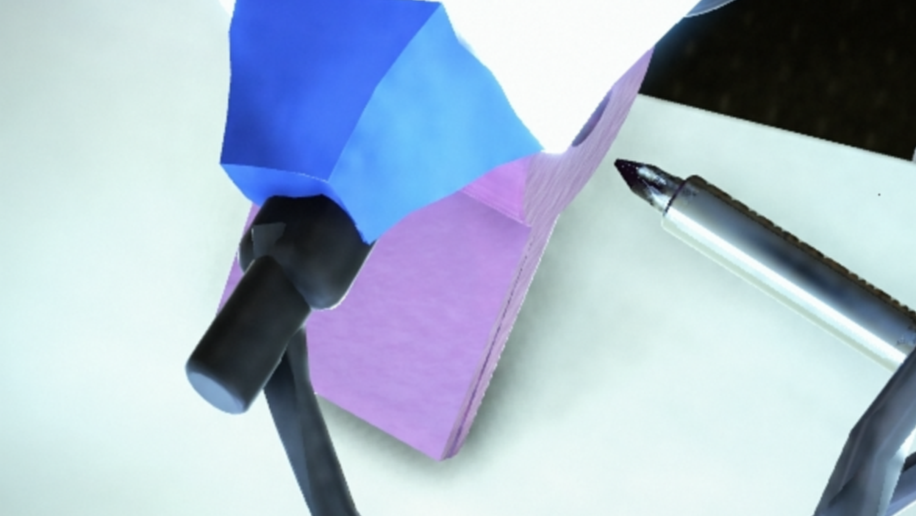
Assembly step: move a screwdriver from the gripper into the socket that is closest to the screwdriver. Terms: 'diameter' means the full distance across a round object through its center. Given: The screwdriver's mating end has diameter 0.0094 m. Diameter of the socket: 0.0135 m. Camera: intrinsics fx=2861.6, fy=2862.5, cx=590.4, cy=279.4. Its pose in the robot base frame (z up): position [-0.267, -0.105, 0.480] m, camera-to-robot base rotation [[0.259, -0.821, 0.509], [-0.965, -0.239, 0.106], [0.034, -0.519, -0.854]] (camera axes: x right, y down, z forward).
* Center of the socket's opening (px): (593, 105)
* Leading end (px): (615, 161)
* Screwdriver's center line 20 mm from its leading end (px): (727, 231)
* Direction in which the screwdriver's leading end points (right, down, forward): [-0.82, -0.53, 0.22]
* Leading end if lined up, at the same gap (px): (628, 123)
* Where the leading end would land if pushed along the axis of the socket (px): (581, 143)
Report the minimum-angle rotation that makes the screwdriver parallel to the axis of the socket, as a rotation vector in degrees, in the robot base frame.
[-3, 1, 3]
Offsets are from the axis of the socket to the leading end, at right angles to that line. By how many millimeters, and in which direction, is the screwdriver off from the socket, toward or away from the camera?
3.5 mm away from the camera
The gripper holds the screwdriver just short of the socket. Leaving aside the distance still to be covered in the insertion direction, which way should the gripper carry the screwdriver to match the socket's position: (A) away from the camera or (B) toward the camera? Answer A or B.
B
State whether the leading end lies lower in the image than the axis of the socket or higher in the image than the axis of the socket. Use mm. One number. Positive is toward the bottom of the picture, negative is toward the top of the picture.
5.8
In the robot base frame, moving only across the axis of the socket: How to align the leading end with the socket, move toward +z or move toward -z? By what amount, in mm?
6.0 mm +z
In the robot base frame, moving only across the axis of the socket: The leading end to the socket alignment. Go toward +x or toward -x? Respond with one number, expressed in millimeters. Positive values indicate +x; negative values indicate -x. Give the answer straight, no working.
3.0
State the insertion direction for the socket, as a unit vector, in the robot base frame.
[0.27, 0.96, 0.00]
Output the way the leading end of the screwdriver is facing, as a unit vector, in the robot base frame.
[0.33, 0.94, 0.06]
